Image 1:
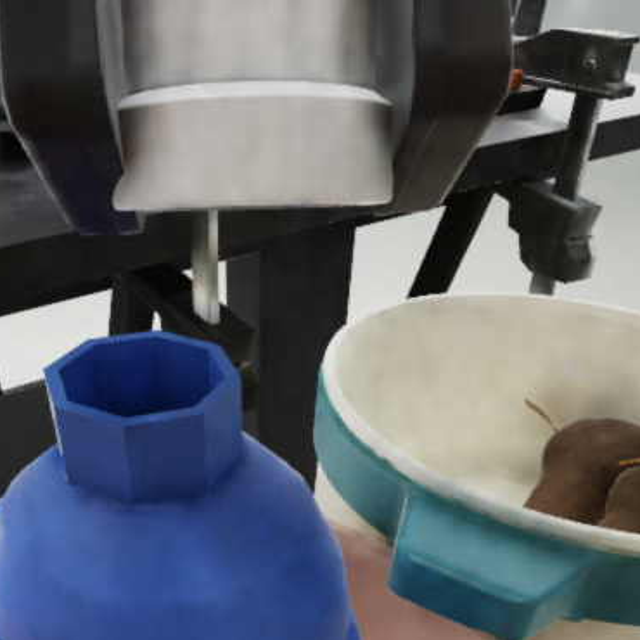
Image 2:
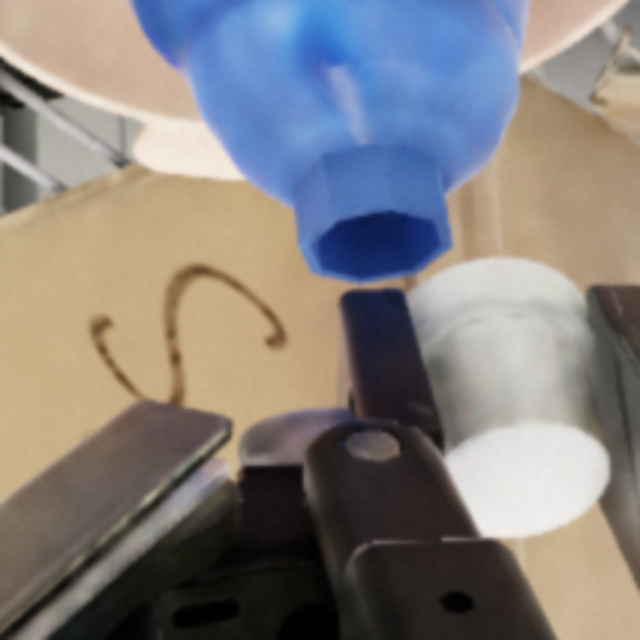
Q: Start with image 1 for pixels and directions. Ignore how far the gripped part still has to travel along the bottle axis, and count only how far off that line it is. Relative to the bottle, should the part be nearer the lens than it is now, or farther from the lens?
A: Nearer

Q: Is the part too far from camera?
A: Yes

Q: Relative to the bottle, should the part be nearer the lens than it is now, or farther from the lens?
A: Nearer

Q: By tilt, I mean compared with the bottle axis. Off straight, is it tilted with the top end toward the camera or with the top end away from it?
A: Top away

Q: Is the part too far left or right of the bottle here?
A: right

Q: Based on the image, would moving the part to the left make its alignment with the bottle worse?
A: No
